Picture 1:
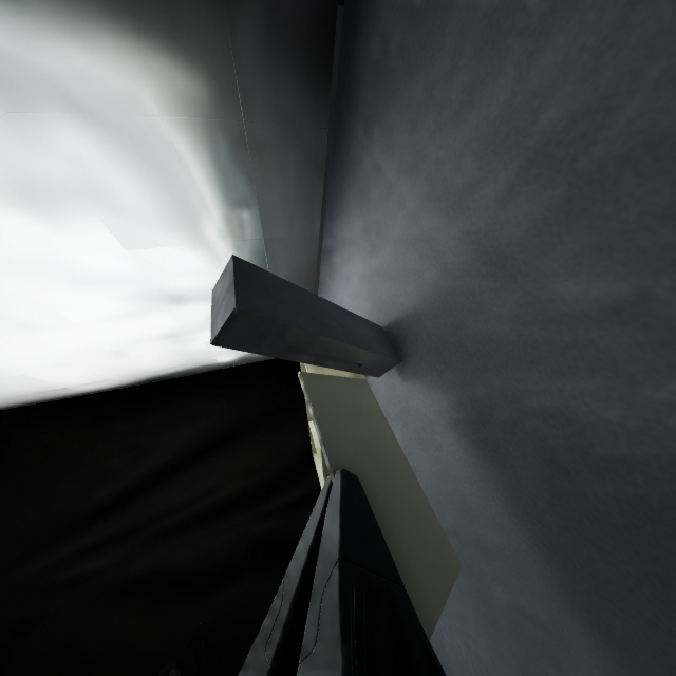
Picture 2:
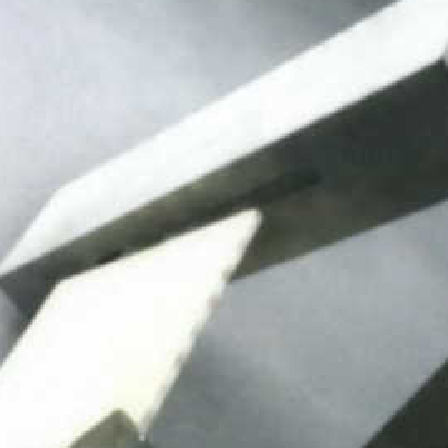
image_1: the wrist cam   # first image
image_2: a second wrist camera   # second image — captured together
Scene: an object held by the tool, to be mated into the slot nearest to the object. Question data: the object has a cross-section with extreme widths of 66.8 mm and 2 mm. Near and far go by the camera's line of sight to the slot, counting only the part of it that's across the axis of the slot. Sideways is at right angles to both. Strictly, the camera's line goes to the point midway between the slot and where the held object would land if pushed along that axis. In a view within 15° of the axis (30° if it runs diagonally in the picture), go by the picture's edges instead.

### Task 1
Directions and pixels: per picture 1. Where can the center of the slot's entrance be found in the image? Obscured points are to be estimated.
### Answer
(330, 358)
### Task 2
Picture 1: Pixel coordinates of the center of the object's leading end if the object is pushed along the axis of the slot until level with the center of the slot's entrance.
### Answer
(332, 362)
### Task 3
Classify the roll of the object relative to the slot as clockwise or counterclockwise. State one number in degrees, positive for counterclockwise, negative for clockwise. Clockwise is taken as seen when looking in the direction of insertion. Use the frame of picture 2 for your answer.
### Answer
-1
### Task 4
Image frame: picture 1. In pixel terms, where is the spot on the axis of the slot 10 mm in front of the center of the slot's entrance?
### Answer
(334, 370)
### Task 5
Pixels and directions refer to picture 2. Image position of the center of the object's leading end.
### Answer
(151, 252)
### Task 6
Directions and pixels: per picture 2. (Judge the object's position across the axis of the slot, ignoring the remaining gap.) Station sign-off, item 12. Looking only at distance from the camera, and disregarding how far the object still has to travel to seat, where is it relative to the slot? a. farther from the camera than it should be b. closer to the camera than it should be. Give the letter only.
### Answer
a
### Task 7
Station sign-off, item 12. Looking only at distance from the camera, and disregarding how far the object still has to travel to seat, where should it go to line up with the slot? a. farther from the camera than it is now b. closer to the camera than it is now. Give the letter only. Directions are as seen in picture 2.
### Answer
b
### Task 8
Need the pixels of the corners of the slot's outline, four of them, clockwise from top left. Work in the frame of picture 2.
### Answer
(95, 261), (308, 163), (322, 181), (107, 274)
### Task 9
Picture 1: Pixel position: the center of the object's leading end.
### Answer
(336, 376)
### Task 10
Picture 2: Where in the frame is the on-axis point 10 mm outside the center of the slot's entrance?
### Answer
(180, 253)
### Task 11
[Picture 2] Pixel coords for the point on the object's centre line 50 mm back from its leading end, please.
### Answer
(40, 430)
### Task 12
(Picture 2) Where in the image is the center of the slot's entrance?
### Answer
(197, 225)
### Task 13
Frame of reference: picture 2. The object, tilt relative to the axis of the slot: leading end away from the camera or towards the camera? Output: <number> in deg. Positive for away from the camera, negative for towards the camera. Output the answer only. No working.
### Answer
-4
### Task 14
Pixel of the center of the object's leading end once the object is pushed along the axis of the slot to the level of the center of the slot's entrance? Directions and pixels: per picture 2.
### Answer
(172, 220)
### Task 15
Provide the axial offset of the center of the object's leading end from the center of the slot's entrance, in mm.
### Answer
11.5 mm
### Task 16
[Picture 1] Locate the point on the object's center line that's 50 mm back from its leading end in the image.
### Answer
(369, 452)
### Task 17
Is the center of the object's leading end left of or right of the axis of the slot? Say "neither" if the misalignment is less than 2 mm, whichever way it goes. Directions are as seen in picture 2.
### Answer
left
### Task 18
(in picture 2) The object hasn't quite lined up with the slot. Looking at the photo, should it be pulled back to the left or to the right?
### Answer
It should be pulled back to the right.
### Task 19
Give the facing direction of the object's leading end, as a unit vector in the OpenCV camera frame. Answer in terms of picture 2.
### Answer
[0.42, -0.66, 0.62]
